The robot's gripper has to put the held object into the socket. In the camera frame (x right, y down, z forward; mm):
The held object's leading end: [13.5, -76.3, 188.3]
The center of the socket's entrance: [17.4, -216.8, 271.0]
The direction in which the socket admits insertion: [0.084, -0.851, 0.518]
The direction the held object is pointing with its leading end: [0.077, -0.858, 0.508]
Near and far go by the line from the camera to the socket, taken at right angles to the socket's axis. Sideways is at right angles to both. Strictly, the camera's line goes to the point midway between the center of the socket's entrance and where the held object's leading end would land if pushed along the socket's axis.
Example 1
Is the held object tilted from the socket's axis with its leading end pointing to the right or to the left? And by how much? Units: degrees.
0 degrees
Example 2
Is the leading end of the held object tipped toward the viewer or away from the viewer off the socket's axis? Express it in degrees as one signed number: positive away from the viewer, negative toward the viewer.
-1
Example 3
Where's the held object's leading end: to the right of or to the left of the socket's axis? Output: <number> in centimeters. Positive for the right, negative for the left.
0.99
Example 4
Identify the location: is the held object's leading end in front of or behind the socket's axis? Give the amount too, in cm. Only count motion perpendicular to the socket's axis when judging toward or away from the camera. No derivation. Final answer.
0.20 cm behind
